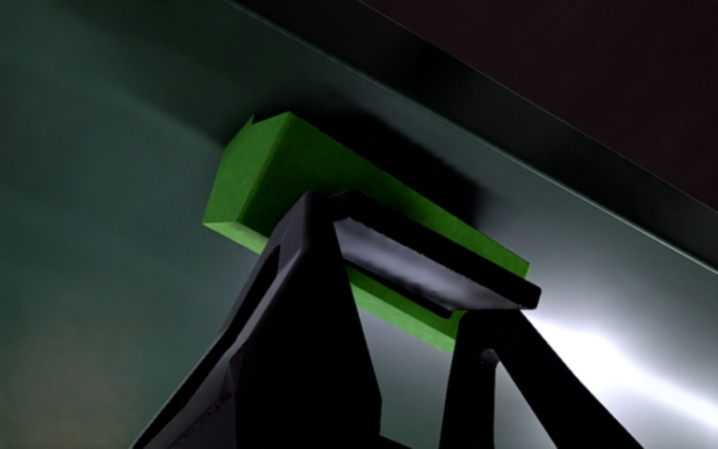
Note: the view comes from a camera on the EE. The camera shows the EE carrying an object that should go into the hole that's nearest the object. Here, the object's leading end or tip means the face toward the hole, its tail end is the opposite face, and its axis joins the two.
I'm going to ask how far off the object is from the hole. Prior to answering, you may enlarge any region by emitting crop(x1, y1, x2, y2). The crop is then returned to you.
crop(190, 60, 520, 390)
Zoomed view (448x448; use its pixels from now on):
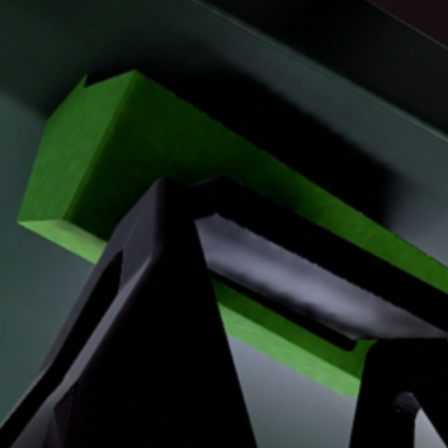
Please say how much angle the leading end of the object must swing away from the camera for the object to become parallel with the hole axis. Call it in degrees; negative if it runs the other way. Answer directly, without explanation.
-1.5
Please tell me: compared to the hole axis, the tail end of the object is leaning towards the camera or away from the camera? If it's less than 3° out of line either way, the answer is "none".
none
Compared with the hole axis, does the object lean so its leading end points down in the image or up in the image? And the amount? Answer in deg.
Down, 4.8°
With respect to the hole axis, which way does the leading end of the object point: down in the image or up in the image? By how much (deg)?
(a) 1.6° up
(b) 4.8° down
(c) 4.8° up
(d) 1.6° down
b
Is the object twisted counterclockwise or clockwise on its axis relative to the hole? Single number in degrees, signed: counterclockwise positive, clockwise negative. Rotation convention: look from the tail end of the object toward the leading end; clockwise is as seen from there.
2.2
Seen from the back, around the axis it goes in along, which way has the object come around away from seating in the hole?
Counterclockwise
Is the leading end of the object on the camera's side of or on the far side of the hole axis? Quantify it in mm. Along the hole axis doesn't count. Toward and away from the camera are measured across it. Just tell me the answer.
Camera's side, 2.2 mm
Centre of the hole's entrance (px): (253, 274)
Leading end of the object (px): (250, 274)
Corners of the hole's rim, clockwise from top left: (143, 183), (368, 314), (352, 355), (122, 228)
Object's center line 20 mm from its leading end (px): (308, 266)
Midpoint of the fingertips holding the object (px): (280, 270)
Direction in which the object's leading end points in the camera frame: [-0.46, 0.10, 0.88]
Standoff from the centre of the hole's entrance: 2.7 mm
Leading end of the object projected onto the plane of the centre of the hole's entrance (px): (243, 273)
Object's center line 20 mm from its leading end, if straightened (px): (310, 277)
